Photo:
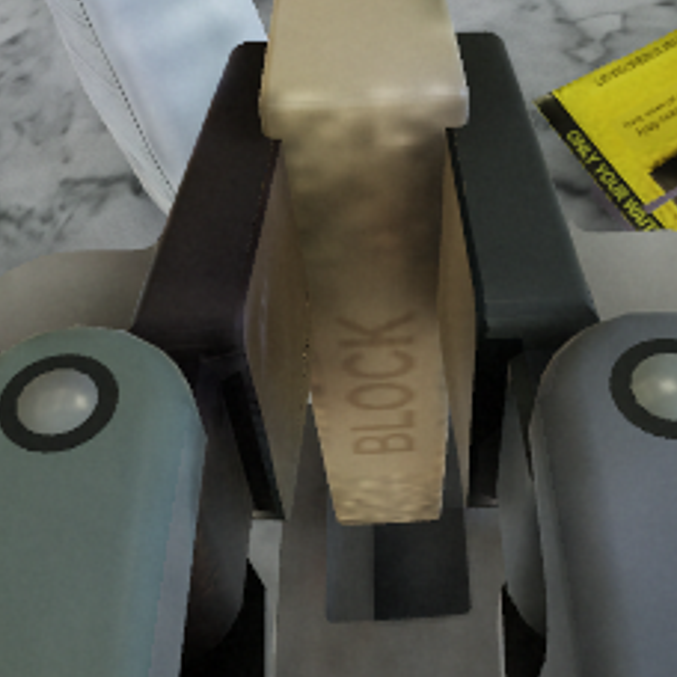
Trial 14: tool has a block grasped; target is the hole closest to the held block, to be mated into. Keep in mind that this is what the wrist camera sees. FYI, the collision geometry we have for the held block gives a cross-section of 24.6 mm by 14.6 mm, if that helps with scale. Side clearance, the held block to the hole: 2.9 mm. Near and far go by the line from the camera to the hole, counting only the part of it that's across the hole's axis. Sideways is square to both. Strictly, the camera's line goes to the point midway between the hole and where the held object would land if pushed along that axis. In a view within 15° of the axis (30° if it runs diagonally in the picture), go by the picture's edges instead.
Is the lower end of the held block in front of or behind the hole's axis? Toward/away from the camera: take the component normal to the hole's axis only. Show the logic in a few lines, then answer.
Bottom at [385, 450], hole at [394, 523]
Gap along the axis ≈ 3.5 mm
Pushed straight in, it lands at [389, 460]
Its miss has a component of 59.8 px away from the viewer
Scale that way ≈ 5.9 px/mm
Offset = 59.8 / 5.9 = 10.1 mm
Answer: Behind

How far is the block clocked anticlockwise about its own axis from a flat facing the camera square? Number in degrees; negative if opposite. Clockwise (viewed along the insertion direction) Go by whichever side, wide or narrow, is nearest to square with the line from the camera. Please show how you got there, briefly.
Across its bottom, its midline runs from [336, 453] to [433, 447]
Square to the camera, that would run from [336, 453] to [433, 447]
So it's rolled about 0°
Answer: 0

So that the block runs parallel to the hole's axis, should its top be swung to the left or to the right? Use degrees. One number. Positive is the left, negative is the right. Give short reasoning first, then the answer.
Bottom at [385, 450]
50 mm back along its center line: [371, 225]
If it were straight, that would be at [296, 243]
The difference has a component of 75.7 px to the right
At about 9.87 px/mm, that's 75.7 / 9.87 = 7.7 mm
Its top leans asin(7.7 / 50) = 9° that way, so its bottom points to the left
Answer: +9

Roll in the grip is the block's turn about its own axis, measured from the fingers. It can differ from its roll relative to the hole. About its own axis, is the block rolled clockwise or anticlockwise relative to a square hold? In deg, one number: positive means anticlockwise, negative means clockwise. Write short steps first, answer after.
Across its bottom, its midline runs from [336, 453] to [433, 447]
Square in the fingers, that would run from [336, 451] to [433, 449]
So it's rolled about 2° anticlockwise
Answer: +2
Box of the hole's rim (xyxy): [325, 427, 471, 622]
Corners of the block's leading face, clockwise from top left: [335, 385], [427, 380], [440, 521], [337, 526]
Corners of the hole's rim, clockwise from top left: [328, 439], [456, 427], [471, 613], [325, 622]
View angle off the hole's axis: 22 degrees
